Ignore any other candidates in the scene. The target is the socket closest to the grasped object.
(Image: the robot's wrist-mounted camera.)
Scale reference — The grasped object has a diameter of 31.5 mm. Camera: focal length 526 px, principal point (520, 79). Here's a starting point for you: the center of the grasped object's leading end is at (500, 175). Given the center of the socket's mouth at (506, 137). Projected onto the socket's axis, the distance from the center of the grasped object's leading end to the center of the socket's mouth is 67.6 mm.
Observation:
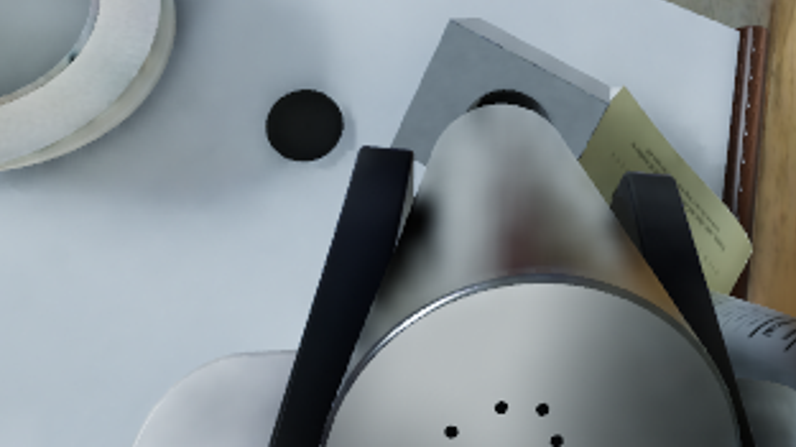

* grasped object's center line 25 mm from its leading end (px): (505, 217)
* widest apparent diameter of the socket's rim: 97 px
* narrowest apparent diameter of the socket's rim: 92 px
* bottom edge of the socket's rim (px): (506, 184)
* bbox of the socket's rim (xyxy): [459, 89, 554, 185]
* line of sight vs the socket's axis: 18°
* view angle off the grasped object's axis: 17°
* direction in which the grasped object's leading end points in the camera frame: [-0.07, -0.11, 0.99]
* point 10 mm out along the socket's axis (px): (500, 144)
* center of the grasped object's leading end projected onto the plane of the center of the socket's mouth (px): (542, 116)
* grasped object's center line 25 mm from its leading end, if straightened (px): (470, 218)
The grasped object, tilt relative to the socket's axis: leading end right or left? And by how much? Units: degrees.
14° left
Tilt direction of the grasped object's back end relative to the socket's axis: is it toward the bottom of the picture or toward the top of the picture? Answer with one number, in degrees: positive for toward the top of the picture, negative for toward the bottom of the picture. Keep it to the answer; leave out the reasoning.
1
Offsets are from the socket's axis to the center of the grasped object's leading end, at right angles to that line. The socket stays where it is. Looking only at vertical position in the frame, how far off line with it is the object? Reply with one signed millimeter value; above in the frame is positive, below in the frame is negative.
+8 mm
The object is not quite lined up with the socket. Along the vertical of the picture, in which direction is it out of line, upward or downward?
Upward
